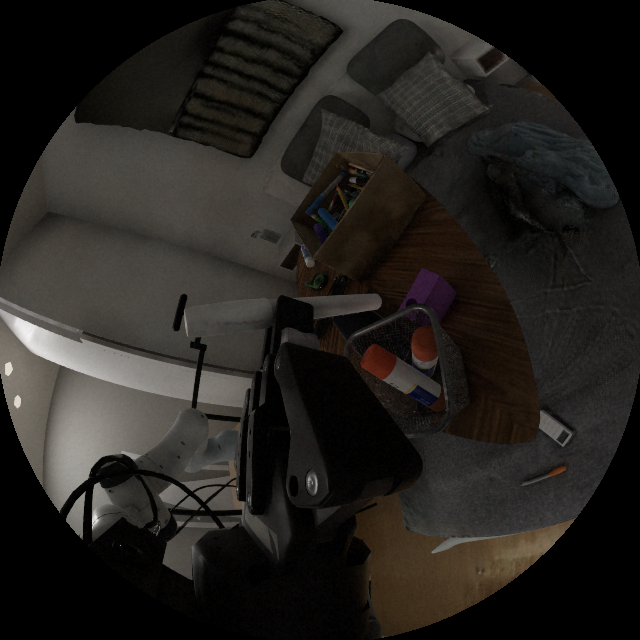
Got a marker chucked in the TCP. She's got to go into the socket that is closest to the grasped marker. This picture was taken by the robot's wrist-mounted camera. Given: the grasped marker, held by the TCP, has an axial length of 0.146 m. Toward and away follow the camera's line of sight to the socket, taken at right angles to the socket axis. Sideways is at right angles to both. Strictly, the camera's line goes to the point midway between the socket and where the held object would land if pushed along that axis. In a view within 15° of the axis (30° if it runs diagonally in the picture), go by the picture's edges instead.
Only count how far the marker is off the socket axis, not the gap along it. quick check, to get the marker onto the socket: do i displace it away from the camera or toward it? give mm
away from the camera, 15 mm
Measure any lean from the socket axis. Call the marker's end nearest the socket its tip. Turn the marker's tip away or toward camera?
toward
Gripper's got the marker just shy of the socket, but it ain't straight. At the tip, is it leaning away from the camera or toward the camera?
Away
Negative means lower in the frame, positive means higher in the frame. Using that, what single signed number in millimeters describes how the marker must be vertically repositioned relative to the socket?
+14 mm
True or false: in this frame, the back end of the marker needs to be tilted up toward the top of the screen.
True
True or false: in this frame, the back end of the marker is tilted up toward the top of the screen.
False
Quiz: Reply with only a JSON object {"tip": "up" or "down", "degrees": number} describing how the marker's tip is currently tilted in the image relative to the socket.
{"tip": "up", "degrees": 18.3}
